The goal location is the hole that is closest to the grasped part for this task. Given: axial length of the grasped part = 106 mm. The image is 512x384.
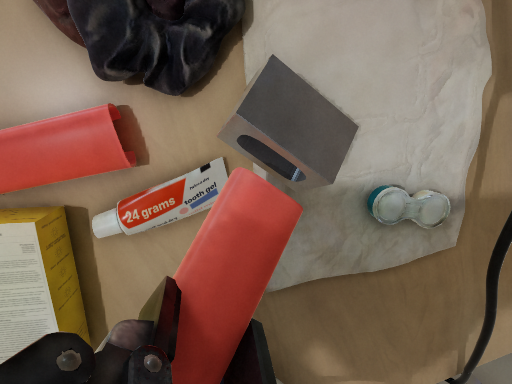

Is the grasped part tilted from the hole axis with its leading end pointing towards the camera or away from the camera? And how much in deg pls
away, 7°
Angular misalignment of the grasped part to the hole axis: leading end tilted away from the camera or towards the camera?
away
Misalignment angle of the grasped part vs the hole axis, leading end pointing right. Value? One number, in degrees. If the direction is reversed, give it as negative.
0
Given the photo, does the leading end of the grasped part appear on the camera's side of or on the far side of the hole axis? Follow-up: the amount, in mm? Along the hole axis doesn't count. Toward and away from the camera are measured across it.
camera's side, 1.7 mm
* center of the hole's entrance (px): (271, 159)
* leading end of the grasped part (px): (268, 190)
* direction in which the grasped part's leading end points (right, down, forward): [0.43, -0.80, 0.41]
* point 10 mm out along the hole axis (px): (263, 174)
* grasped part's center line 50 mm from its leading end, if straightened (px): (220, 281)
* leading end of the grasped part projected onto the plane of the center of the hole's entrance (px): (282, 163)
